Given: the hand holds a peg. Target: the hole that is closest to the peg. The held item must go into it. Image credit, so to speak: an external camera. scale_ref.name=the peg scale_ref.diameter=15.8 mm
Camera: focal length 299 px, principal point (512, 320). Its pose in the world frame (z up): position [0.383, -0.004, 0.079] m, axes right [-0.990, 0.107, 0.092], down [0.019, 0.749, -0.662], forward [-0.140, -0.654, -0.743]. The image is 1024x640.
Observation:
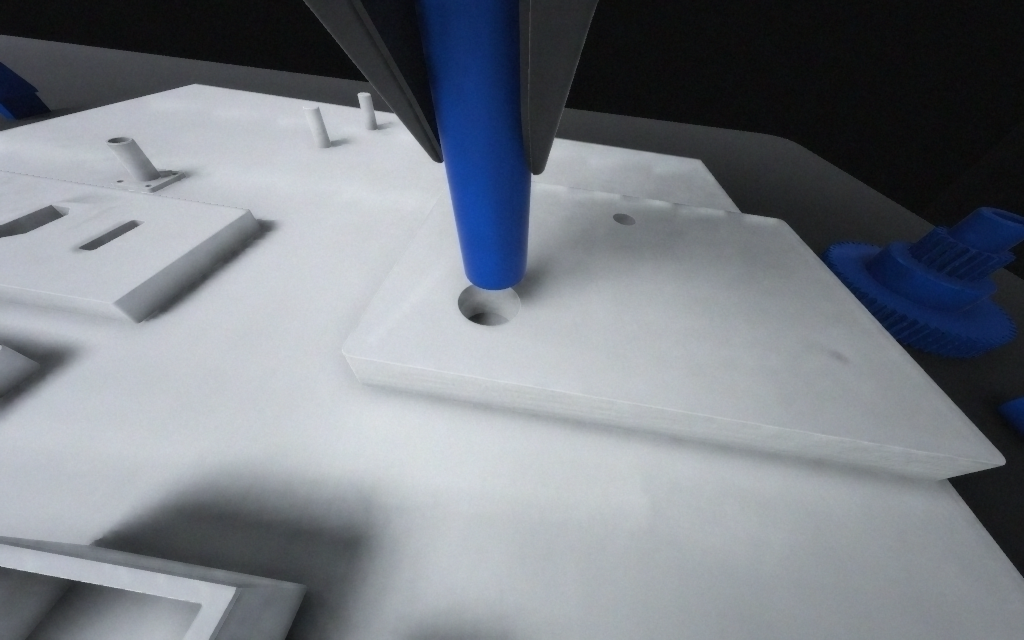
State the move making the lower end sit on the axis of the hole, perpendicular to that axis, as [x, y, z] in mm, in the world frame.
[1.3, 1.5, 0.0]
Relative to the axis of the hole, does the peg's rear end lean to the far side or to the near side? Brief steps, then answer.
If it were straight, the peg would be seen about 51° from end-on
It's seen about 46° from end-on
Its rear end leans 51 - 46 = 5° to the near side, so its lower end points to the far side
Final answer: near side
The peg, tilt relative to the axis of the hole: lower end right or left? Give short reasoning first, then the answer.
Lower end at (495, 268)
30 mm back along its center line: (487, 143)
If it were straight, that would be at (504, 136)
The difference has a component of 16.4 px left
At about 5.67 px/mm, that's 16.4 / 5.67 = 2.9 mm
Its rear end leans asin(2.9 / 30) = 6° that way, so its lower end points right
Final answer: right
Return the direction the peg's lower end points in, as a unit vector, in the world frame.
[-0.11, -0.09, -0.99]
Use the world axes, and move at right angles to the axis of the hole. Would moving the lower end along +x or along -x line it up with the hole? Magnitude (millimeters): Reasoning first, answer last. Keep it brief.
Move right ≈ -1.1 mm, along [-0.99, 0.10, 0.00]
Move to the far side ≈ -1.6 mm, along [-0.10, -0.99, 0.00]
x: -1.1 × -0.99 + -1.6 × -0.1 = 1.2 mm
Final answer: 1.2 mm +x
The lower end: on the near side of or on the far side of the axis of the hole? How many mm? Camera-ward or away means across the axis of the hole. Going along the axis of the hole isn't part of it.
1.6 mm to the far side
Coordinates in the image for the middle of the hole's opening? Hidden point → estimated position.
(489, 301)
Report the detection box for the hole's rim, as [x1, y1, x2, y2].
[458, 281, 520, 325]
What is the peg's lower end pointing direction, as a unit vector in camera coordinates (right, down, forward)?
[0.00, 0.58, 0.81]
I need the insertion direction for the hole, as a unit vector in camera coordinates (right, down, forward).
[-0.09, 0.66, 0.74]
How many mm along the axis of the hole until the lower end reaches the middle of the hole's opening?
10.6 mm
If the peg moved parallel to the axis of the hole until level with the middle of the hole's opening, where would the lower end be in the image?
(493, 298)
